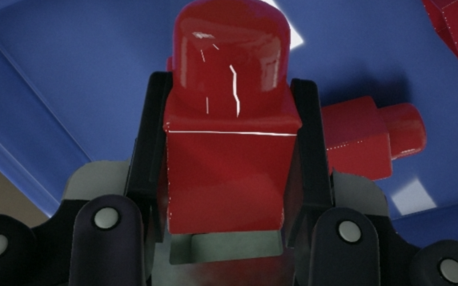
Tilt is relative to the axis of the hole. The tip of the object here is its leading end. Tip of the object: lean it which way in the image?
Right

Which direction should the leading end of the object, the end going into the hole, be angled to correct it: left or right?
right

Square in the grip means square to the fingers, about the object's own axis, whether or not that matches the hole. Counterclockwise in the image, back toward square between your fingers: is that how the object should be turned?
No

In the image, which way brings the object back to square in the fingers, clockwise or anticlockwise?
clockwise

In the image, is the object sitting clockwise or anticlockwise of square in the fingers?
anticlockwise

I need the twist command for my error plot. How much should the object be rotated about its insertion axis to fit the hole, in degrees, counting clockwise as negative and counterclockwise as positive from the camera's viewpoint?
-4°

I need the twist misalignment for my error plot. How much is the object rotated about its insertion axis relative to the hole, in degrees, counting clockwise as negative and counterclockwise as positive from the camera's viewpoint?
4°
